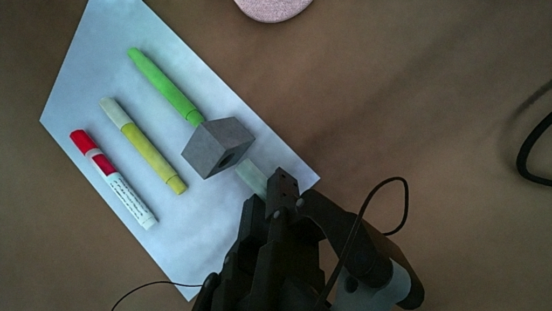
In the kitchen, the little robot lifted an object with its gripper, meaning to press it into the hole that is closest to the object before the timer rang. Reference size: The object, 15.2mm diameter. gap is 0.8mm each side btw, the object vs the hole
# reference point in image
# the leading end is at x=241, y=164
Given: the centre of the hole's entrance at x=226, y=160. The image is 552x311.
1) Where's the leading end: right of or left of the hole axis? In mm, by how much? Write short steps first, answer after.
Leading end at x=241, y=164, hole at x=226, y=160
Gap along the axis ≈ 8.5 mm
Pushed straight in, it lands at x=234, y=157
Its miss has a component of 7.8 px right
Scale that way ≈ 1.25 px/mm
Offset = 7.8 / 1.25 = 6.2 mm
Answer: 6.2 mm right
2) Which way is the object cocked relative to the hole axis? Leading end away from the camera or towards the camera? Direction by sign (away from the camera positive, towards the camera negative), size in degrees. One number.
-2
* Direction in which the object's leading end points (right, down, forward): [-0.70, -0.71, 0.09]
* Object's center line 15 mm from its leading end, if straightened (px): x=253, y=177
